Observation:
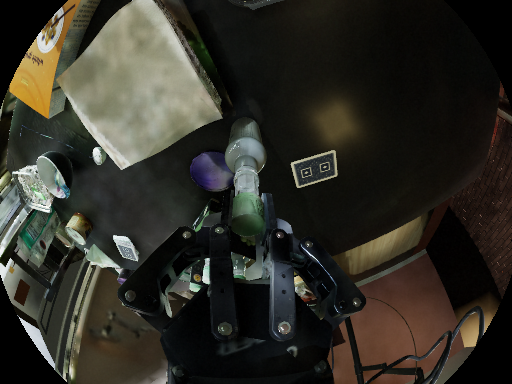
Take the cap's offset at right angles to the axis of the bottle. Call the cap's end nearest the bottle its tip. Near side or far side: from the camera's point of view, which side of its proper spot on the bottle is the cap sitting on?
Near side
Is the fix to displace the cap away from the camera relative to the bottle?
Yes
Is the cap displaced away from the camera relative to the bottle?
No
